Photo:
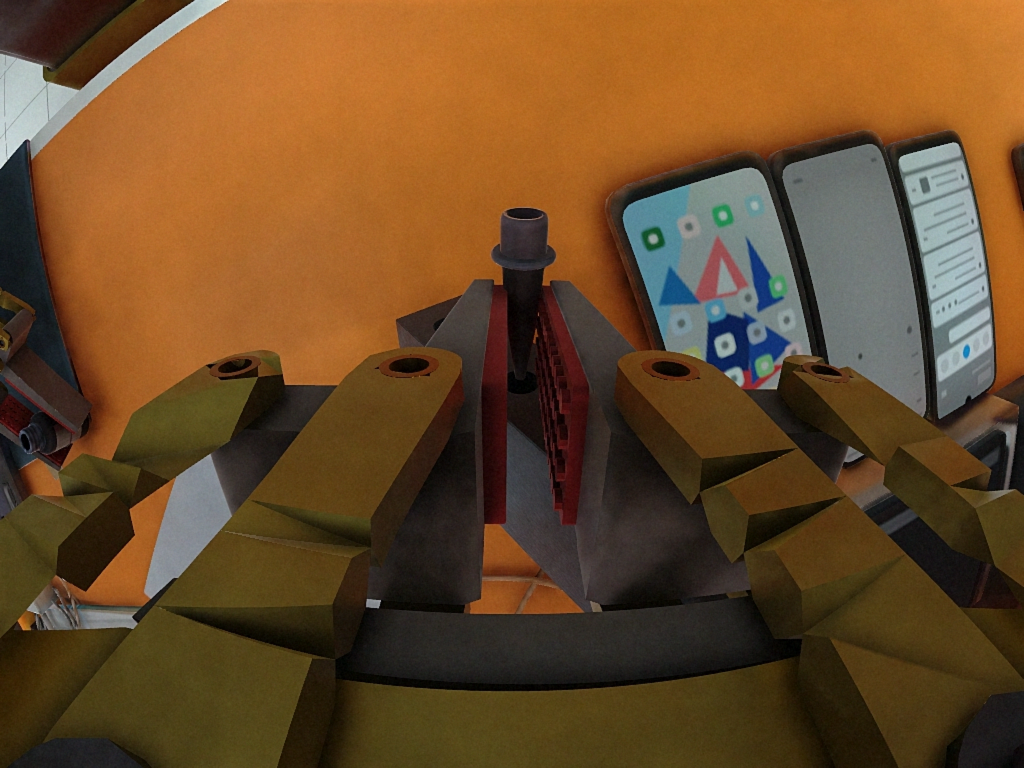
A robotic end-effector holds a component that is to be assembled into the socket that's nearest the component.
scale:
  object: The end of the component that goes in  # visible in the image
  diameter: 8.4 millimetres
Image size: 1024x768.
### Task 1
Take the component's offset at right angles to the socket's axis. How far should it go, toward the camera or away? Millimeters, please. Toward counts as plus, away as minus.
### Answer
-5.5 mm
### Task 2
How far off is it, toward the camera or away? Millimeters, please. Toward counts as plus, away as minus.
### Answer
+5.5 mm
